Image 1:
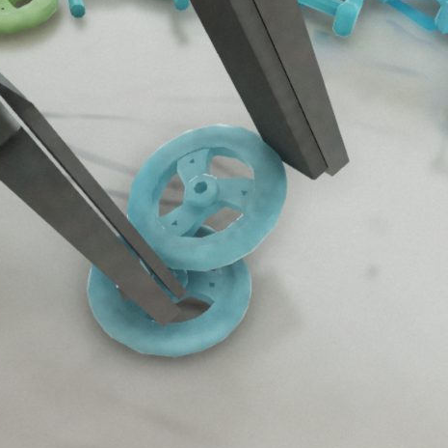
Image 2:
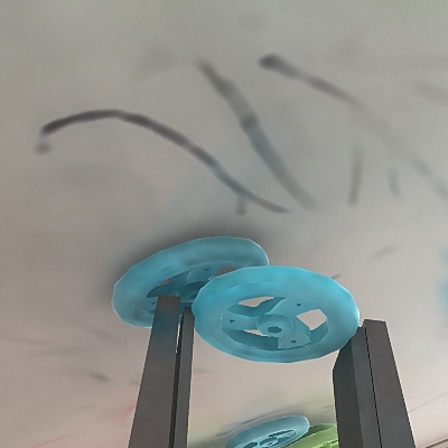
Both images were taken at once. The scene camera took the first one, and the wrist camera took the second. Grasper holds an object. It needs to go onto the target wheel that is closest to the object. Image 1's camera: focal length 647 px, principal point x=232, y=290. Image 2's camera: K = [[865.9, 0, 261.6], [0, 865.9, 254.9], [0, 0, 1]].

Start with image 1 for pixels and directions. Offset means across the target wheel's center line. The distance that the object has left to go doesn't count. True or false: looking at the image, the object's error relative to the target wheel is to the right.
True
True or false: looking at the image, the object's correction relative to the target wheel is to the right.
False
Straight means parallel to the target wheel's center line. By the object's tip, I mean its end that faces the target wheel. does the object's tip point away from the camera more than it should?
yes
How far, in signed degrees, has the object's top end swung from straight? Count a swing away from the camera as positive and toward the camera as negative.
-9.1°
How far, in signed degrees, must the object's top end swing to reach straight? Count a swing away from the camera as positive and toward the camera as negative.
+9.1°
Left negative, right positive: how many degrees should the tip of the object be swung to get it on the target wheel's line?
-20.4°
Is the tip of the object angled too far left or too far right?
Too far right
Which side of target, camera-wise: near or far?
Far.
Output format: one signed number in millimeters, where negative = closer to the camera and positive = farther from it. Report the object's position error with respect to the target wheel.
11.5
